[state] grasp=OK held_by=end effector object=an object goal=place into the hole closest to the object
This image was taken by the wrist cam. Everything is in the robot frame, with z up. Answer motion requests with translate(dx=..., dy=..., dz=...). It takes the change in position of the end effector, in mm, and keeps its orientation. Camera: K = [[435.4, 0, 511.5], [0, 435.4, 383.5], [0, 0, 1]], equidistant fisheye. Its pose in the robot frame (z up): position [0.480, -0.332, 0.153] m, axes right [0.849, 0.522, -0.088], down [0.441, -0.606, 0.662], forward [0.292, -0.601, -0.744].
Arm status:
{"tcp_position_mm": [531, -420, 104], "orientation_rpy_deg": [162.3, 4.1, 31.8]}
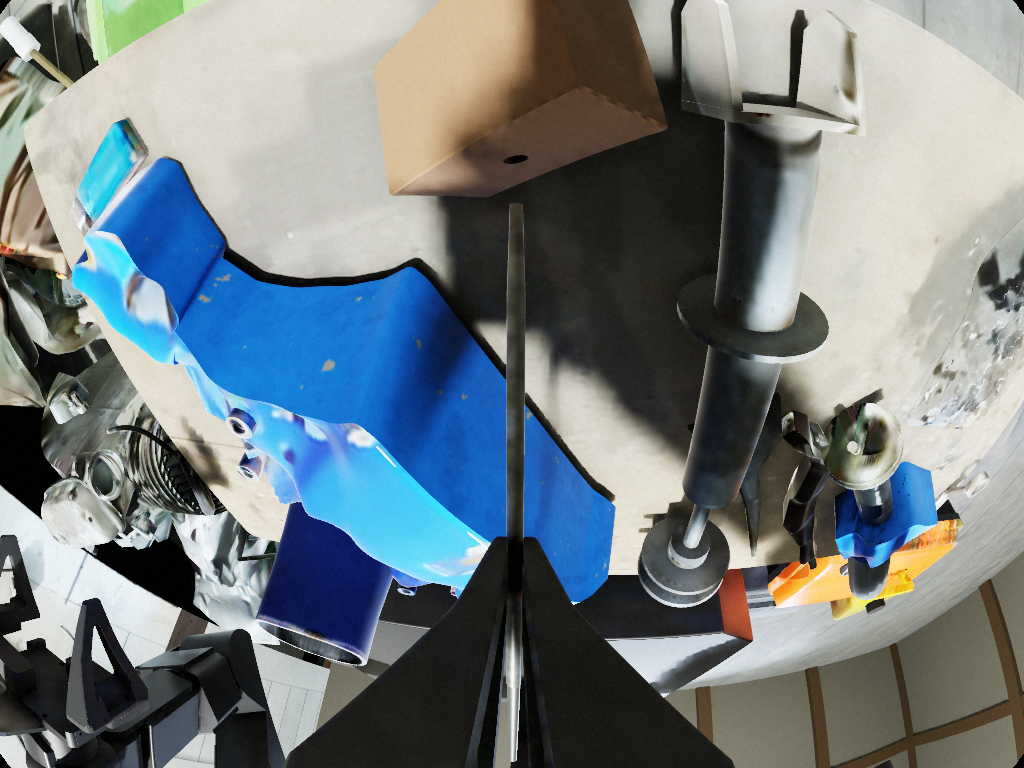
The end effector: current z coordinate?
104
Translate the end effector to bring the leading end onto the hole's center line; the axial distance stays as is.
translate(dx=1, dy=1, dz=-1)
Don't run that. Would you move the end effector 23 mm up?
translate(dx=0, dy=0, dz=23)
